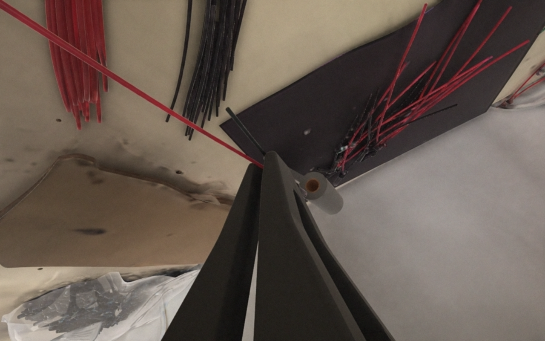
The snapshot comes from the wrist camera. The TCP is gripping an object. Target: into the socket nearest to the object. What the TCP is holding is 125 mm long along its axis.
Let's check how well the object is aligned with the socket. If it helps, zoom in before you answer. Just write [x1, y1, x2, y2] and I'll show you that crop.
[260, 170, 360, 270]
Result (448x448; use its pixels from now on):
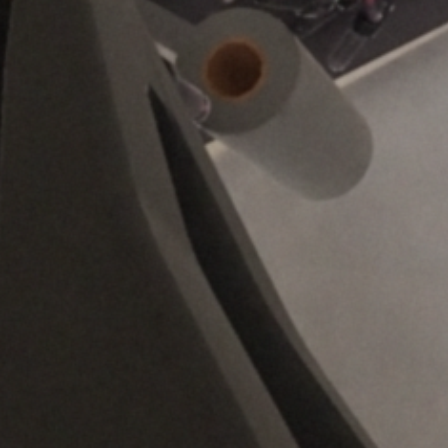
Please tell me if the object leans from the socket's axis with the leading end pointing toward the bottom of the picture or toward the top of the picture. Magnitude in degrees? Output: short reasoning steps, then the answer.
Leading end at (197, 109)
10 mm back along its center line: (162, 85)
If it were straight, that would be at (164, 83)
The difference has a component of 1.6 px toward the bottom of the picture
At about 8.82 px/mm, that's 1.6 / 8.82 = 0.2 mm
Its rear end leans asin(0.2 / 10) = 1° that way, so its leading end points toward the top of the picture
=> up, 1°
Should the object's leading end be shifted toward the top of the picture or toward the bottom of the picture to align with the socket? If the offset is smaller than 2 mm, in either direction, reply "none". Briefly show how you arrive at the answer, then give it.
Leading end at (197, 109), socket at (234, 69)
Gap along the axis ≈ 11.2 mm
Pushed straight in, it lands at (230, 134)
Its miss has a component of 63.8 px toward the bottom of the picture
Scale that way ≈ 7.64 px/mm
Offset = 63.8 / 7.64 = 8.4 mm
=> up
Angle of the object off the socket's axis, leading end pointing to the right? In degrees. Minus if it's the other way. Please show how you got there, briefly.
Leading end at (197, 109)
10 mm back along its center line: (162, 85)
If it were straight, that would be at (164, 83)
The difference has a component of 1.9 px to the left
At about 8.72 px/mm, that's 1.9 / 8.72 = 0.2 mm
Its rear end leans asin(0.2 / 10) = 1° that way, so its leading end points to the right
=> 1
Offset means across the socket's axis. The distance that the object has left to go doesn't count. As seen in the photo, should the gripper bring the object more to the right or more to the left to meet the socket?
It should bring it more to the right.
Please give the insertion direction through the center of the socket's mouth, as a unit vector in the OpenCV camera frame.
[0.47, 0.36, 0.81]
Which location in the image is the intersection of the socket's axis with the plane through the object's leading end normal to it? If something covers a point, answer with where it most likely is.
(202, 40)
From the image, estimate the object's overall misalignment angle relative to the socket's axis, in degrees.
2°
